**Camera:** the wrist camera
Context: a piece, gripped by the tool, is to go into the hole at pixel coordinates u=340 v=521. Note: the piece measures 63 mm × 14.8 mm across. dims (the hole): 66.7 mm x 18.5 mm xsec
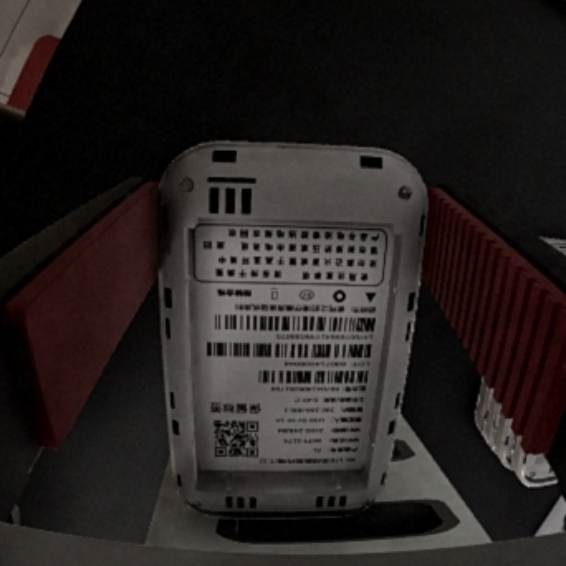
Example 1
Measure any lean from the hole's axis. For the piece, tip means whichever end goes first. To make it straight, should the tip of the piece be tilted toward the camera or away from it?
The tip should be tilted 11° toward the camera.
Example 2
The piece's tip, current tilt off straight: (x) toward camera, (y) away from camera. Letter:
y
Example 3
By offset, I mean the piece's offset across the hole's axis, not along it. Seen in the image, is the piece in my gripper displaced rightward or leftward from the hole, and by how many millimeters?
Leftward, 19.7 mm
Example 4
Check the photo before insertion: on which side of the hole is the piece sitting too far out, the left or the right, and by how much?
The left, 19.7 mm
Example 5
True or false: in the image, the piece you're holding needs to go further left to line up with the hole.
False
